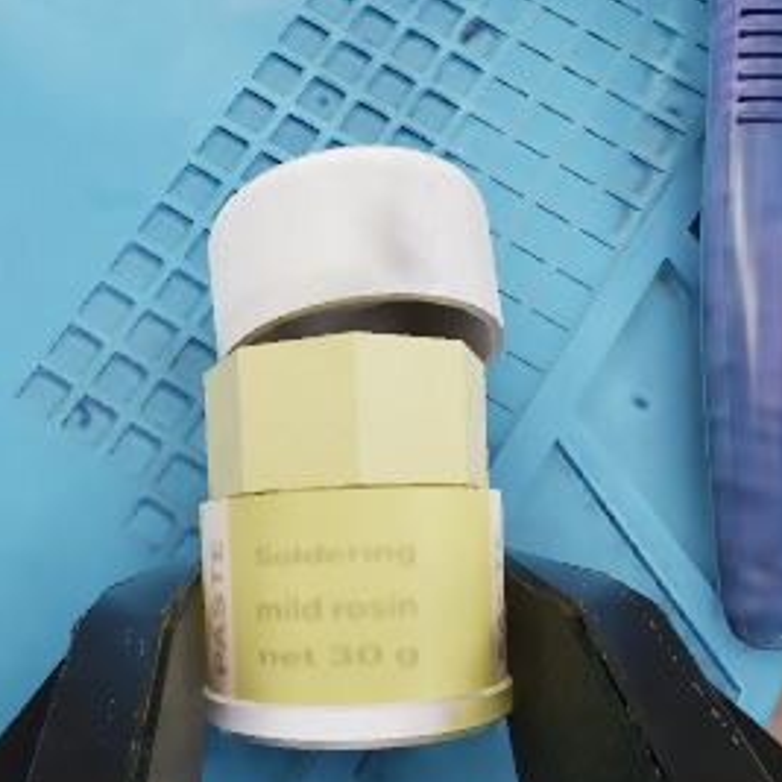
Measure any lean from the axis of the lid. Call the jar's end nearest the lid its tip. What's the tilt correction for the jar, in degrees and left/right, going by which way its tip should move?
5° left
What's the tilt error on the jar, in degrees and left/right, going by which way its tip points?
5° right
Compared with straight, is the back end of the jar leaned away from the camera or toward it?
Away from the camera
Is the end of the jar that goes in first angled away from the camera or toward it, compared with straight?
toward
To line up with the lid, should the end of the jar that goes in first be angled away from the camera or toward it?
away
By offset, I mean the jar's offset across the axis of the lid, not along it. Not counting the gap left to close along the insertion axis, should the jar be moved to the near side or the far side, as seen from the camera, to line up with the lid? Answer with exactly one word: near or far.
far
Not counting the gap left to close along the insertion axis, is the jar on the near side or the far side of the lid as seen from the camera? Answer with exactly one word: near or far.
near
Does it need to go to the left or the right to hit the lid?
right
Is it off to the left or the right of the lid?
left
